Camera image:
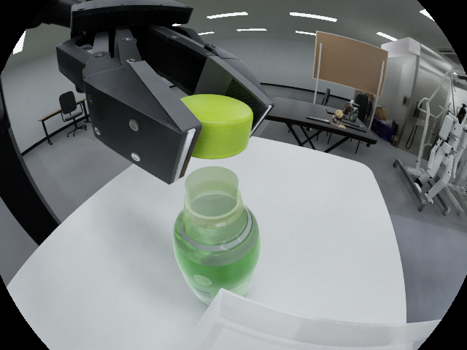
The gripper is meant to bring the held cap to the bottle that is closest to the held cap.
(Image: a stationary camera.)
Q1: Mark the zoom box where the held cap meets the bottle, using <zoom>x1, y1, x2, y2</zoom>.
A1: <zoom>100, 50, 290, 240</zoom>
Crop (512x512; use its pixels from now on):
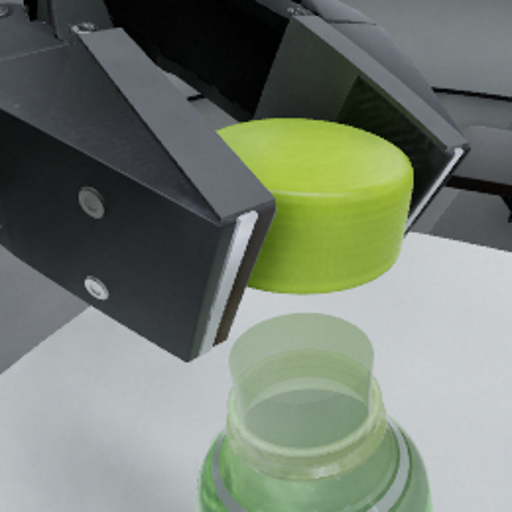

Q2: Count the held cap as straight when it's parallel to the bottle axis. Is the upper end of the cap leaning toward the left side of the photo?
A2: No

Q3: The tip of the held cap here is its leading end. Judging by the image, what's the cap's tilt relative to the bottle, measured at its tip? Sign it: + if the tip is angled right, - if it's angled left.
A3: -5.6°

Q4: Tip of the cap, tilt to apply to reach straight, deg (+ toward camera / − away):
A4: 7.3°

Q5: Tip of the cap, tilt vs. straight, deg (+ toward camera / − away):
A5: -7.3°

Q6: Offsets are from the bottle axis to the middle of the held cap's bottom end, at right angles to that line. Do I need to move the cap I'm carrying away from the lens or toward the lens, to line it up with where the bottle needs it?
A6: I need to move it away from the lens.

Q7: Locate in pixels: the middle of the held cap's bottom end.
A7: (296, 229)

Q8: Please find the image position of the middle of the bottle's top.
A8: (300, 352)

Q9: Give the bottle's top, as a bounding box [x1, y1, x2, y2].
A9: [228, 312, 373, 403]

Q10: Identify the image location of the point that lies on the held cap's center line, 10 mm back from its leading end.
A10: (300, 164)

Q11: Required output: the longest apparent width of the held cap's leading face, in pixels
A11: 213 px

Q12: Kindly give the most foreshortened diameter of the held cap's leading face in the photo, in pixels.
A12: 109 px

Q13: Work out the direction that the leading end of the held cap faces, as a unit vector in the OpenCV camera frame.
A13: [-0.13, 0.73, 0.67]

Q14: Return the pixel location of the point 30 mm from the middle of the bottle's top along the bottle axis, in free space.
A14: (291, 186)

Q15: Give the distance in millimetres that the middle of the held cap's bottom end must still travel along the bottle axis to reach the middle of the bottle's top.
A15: 24.7 mm

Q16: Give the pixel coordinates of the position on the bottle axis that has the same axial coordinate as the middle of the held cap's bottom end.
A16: (292, 219)

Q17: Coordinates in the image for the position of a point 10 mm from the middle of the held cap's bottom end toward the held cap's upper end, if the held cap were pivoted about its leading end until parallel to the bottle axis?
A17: (293, 161)

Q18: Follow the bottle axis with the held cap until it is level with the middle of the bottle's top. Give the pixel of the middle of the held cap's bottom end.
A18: (303, 366)
